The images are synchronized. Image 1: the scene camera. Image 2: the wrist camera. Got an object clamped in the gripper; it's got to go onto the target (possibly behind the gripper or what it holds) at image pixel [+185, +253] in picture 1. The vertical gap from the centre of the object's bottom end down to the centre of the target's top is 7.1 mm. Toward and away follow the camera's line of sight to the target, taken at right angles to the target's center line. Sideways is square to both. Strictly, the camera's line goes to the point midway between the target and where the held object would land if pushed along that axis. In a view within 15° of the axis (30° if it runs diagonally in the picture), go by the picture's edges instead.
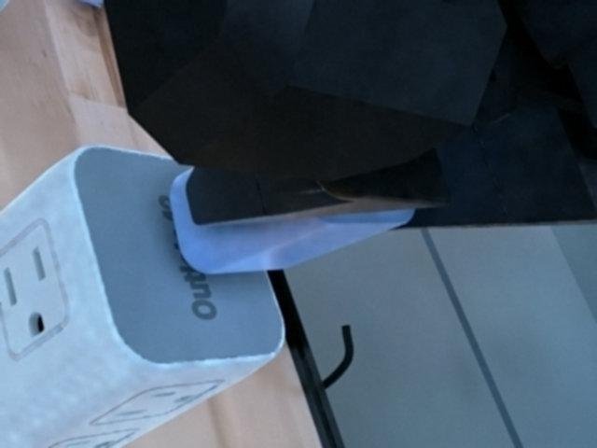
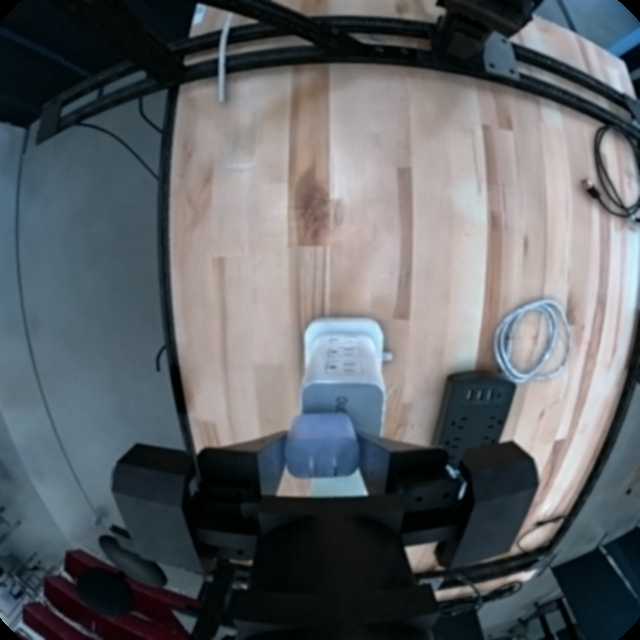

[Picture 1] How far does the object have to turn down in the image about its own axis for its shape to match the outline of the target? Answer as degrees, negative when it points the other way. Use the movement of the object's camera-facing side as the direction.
-2
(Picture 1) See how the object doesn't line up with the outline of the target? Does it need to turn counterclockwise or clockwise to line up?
clockwise
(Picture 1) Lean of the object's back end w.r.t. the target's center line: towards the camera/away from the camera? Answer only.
Towards
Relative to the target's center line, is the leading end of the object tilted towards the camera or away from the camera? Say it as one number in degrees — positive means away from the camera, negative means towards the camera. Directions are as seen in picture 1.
+10
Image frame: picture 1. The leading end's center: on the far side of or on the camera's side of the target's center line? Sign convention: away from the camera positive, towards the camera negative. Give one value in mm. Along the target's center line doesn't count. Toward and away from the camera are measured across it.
+15.7
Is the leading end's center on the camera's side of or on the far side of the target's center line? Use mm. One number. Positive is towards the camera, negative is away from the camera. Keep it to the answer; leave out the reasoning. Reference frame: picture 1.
-15.7
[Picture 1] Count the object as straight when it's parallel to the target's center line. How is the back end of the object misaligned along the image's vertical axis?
Tilted down
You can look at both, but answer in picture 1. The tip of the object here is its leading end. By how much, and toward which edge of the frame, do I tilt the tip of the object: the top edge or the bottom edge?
7° toward the bottom edge
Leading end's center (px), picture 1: (236, 222)
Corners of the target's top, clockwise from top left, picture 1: (57, 135), (231, 165), (298, 357), (121, 374)
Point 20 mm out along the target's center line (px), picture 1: (238, 215)
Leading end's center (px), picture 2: (321, 431)
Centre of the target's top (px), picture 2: (342, 419)
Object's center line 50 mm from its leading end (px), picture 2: (322, 465)
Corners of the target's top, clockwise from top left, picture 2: (298, 380), (387, 381), (380, 452), (301, 450)
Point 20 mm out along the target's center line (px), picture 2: (341, 434)
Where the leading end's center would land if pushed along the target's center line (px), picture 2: (321, 425)
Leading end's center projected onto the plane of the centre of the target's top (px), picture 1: (218, 235)
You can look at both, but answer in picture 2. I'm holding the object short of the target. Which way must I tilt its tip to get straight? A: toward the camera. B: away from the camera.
A
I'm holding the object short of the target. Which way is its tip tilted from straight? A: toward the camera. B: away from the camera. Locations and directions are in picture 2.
B
